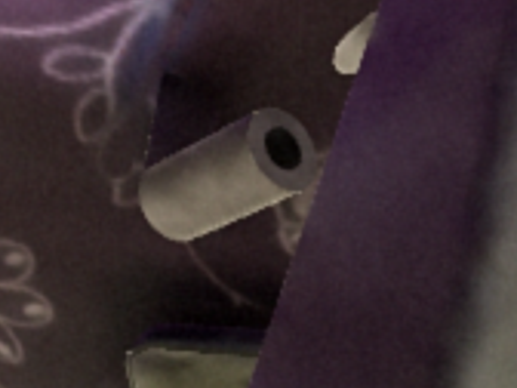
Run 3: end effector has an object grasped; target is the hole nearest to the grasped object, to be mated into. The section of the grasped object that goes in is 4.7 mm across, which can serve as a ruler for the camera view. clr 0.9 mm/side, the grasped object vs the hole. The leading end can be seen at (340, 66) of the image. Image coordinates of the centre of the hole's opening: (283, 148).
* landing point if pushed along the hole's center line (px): (264, 108)
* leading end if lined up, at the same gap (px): (360, 108)
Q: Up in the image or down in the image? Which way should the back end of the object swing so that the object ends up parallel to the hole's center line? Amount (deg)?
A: Unclear from this view: somewhere between 3 deg up and 25 deg down. A closer look or another angle would help.
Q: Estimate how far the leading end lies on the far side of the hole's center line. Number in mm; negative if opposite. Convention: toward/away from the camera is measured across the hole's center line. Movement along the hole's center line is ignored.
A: 0.8
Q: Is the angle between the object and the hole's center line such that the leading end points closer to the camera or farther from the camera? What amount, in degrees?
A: Hard to tell from this view: probably between 0 deg and 28 deg farther. A closer look or another angle would help.
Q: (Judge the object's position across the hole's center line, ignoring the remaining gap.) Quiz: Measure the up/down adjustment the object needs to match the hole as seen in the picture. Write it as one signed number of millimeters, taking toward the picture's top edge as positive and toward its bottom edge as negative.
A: -5.9 mm
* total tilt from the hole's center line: 14 deg
